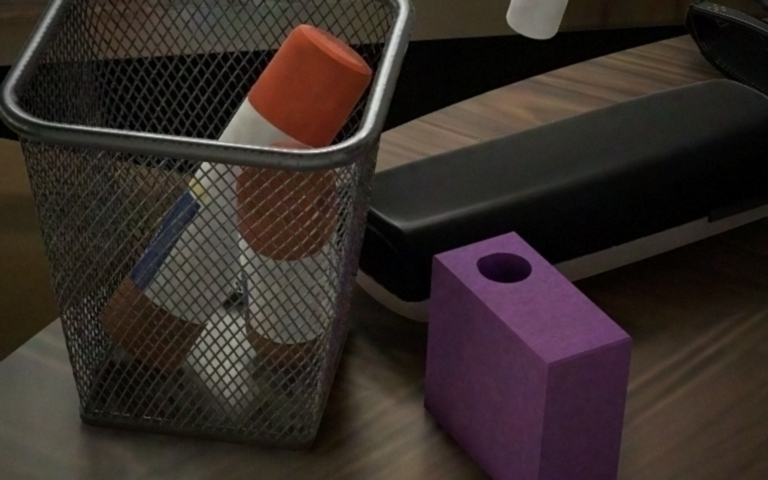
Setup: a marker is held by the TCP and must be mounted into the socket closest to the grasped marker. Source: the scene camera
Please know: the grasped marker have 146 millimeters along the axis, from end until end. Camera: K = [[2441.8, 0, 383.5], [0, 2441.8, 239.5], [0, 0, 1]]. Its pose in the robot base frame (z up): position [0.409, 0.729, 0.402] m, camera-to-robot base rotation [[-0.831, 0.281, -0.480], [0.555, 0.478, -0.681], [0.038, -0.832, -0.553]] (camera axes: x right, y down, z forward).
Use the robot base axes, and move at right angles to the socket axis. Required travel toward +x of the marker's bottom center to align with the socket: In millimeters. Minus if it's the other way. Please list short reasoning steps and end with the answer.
Move to the right ≈ -2.0 mm, along [-0.78, 0.63, 0.00]
Move further from the camera ≈ 0.6 mm, along [-0.63, -0.78, 0.00]
x: -2.0 × -0.78 + 0.6 × -0.63 = 1.2 mm
Answer: 1.2
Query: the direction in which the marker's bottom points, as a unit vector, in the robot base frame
[0.17, -0.14, -0.98]
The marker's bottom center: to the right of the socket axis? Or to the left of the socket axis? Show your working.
Bottom at (530, 26), socket at (503, 267)
Gap along the axis ≈ 75.7 mm
Pushed straight in, it lands at (511, 269)
Its miss has a component of 7.2 px to the right
Scale that way ≈ 3.64 px/mm
Offset = 7.2 / 3.64 = 2.0 mm
Answer: right
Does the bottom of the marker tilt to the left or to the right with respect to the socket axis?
left
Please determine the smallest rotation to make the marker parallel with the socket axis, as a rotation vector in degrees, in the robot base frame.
[8, 10, 0]
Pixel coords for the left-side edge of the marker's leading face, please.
(505, 19)
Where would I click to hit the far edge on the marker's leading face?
(531, 13)
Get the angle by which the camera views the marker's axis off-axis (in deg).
62
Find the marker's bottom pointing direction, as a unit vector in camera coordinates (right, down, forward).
[-0.25, 0.79, 0.55]
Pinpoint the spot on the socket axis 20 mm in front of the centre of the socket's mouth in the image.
(508, 206)
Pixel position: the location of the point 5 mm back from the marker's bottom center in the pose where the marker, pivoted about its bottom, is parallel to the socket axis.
(532, 9)
